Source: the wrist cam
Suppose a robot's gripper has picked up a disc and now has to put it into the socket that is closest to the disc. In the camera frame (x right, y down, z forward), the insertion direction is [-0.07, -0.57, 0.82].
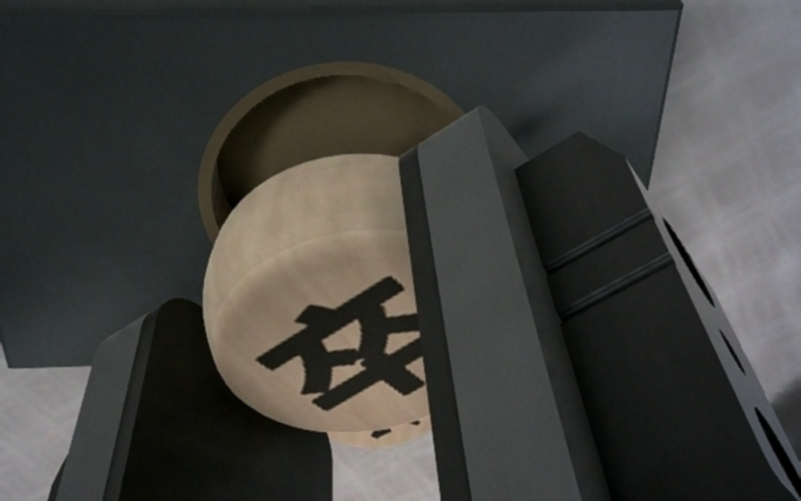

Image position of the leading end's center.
x=351, y=254
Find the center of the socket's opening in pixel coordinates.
x=346, y=198
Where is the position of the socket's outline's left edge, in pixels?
x=212, y=205
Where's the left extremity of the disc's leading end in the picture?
x=212, y=266
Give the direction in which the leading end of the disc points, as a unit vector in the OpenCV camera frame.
[-0.13, -0.69, 0.71]
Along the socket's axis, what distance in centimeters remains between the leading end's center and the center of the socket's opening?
1.05 cm
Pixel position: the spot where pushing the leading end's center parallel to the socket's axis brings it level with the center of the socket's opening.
x=348, y=190
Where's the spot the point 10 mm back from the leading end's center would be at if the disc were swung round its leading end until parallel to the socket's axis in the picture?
x=355, y=328
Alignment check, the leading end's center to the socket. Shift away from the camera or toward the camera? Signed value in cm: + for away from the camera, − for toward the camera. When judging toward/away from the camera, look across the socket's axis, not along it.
0.09
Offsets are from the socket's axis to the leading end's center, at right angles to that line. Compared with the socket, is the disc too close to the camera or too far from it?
Too close
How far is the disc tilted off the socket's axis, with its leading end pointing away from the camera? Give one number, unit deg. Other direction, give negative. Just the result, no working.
-10
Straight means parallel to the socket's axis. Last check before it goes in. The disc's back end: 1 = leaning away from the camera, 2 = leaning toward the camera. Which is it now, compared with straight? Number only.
1
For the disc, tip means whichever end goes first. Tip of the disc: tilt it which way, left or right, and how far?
3° to the right
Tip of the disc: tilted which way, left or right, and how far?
3° to the left
